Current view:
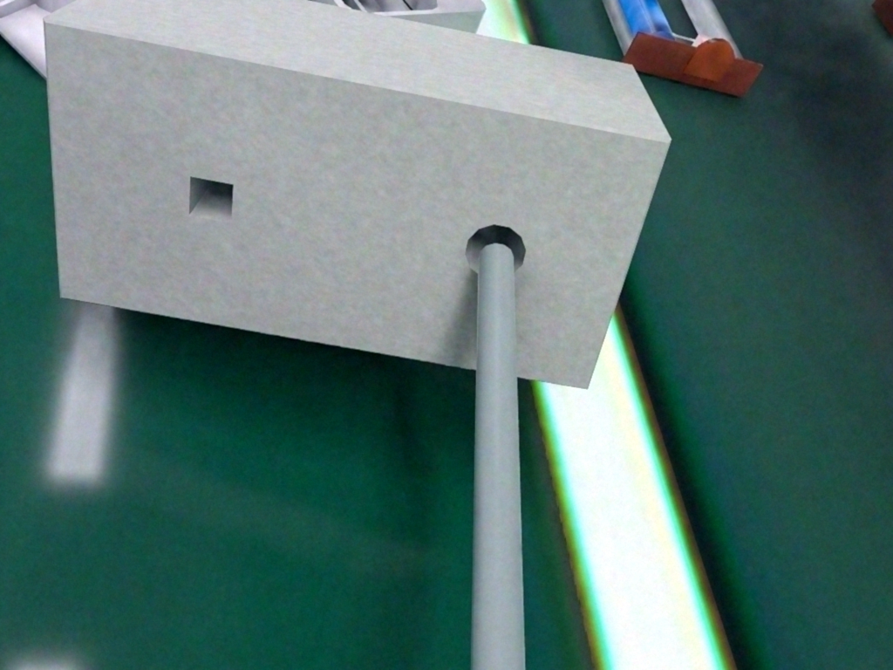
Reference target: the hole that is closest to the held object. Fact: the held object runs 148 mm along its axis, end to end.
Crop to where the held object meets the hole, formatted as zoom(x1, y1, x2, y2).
zoom(410, 190, 620, 400)
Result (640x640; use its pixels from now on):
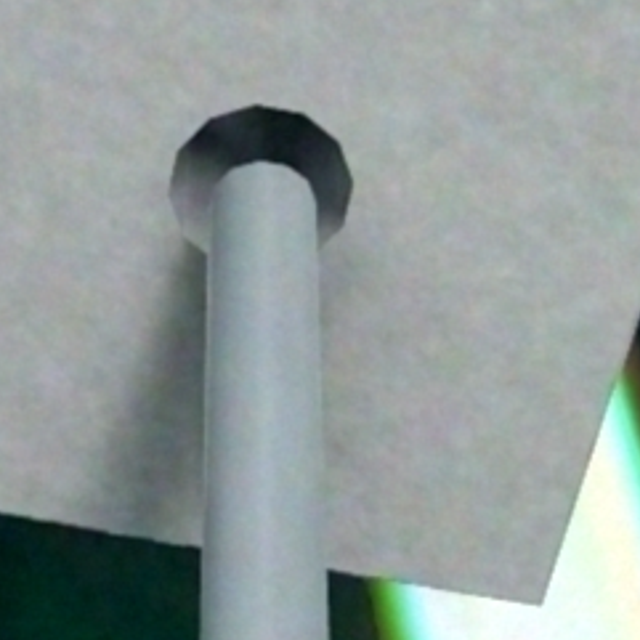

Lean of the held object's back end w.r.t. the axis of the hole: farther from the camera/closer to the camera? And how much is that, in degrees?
Farther, 11.3°

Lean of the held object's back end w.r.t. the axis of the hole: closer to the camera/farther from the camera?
Farther
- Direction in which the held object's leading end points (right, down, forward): [0.04, -0.69, 0.73]
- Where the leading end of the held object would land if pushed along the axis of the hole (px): x=261, y=189
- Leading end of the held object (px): x=262, y=204
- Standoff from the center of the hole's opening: 2.1 mm
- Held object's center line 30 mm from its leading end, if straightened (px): x=266, y=448
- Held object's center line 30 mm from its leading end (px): x=263, y=529
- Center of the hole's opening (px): x=260, y=189
